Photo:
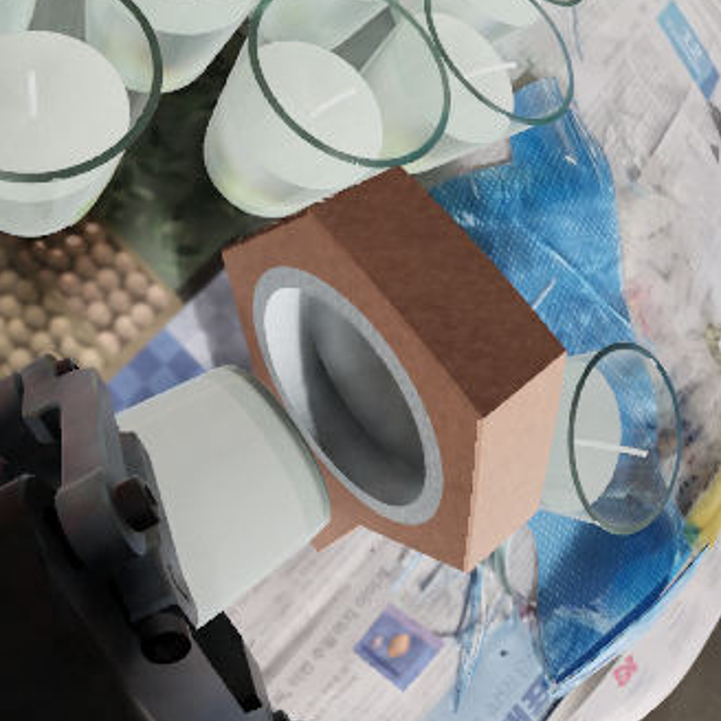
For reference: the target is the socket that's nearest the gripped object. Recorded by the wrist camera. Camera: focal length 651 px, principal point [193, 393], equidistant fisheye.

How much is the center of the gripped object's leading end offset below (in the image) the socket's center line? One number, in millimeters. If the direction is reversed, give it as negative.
1
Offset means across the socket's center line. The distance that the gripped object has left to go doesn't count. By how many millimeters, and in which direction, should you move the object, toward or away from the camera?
32 mm toward the camera
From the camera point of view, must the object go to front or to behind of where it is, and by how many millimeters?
To front, 32 mm
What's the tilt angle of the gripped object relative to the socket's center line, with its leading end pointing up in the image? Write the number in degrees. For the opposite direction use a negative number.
0
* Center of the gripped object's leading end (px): [276, 444]
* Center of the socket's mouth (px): [338, 401]
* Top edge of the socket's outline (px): [270, 298]
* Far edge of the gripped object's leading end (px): [257, 457]
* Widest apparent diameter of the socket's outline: 252 px
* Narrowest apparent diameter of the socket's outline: 102 px
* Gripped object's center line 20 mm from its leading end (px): [216, 482]
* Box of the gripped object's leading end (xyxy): [224, 362, 334, 523]
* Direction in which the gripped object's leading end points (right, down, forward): [0.84, -0.50, 0.21]
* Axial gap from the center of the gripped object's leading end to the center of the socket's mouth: 9 mm
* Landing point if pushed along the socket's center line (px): [302, 427]
